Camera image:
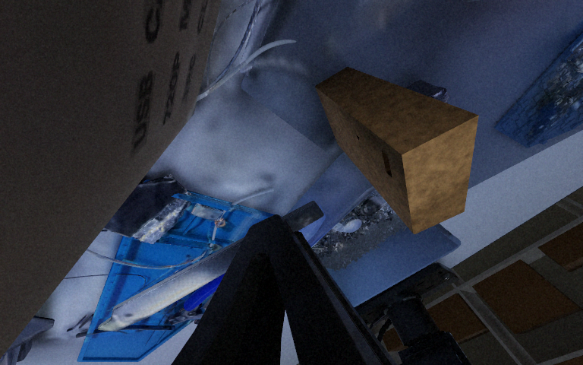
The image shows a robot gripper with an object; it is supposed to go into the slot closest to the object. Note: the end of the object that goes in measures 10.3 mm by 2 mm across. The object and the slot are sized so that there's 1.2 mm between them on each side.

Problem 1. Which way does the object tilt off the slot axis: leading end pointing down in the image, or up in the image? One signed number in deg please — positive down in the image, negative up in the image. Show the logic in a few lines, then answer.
Leading end at (319, 207)
50 mm back along its center line: (215, 264)
If it were straight, that would be at (213, 261)
The difference has a component of 3.8 px down in the image
At about 2.43 px/mm, that's 3.8 / 2.43 = 1.6 mm
Its back end leans asin(1.6 / 50) = 2° that way, so its leading end points up in the image
=> -2
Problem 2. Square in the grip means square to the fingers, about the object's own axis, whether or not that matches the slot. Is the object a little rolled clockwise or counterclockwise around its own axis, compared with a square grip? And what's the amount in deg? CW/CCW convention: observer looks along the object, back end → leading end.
0°
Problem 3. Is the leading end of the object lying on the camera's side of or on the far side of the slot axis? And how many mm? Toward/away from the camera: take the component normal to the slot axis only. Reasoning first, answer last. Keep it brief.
Leading end at (319, 207), slot at (386, 164)
Gap along the axis ≈ 30.6 mm
Pushed straight in, it lands at (394, 169)
Its miss has a component of 3.6 px towards the camera
Scale that way ≈ 0.86 px/mm
Offset = 3.6 / 0.86 = 4.2 mm
=> 4.2 mm to the camera's side
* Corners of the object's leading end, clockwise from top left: (314, 198), (323, 212), (325, 216), (315, 202)
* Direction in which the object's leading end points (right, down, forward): [0.86, -0.50, -0.14]
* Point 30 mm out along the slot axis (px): (318, 199)
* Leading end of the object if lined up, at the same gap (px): (316, 200)
